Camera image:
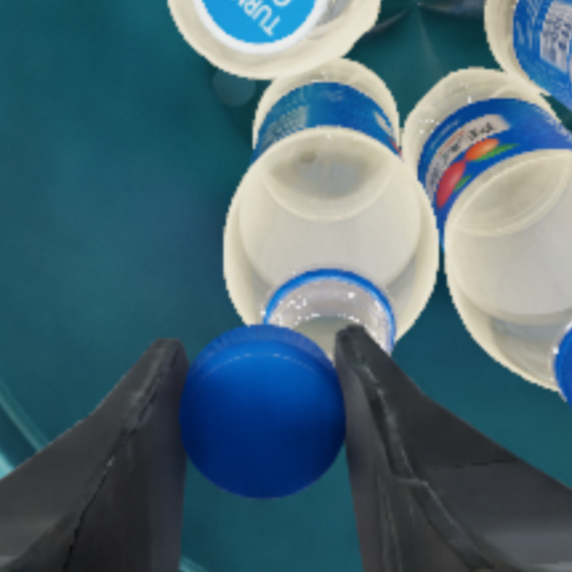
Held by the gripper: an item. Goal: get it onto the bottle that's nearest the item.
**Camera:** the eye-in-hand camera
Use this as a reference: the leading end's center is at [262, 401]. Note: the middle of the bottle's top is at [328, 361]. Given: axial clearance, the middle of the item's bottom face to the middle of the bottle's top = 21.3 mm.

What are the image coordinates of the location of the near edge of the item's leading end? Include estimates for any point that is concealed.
[264, 323]
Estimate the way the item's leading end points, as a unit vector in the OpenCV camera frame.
[0.02, -0.22, 0.98]
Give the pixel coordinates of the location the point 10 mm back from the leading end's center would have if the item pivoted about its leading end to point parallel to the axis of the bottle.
[258, 431]
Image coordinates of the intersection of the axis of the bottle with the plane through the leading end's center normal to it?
[329, 417]
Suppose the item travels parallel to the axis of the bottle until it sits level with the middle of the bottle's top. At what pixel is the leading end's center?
[269, 346]
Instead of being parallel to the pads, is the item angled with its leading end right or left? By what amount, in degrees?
left, 1 degree
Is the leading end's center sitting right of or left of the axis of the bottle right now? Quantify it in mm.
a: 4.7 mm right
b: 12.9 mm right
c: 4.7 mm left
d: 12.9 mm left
d
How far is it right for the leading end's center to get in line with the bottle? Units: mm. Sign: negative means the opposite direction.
12.9
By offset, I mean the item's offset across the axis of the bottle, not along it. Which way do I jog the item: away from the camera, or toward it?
away
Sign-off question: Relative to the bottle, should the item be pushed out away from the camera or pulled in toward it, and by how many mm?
Out away from the camera, 2.8 mm
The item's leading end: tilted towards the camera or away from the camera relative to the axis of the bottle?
away
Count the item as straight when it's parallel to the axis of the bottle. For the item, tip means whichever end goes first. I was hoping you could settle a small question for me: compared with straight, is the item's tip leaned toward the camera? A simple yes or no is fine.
No
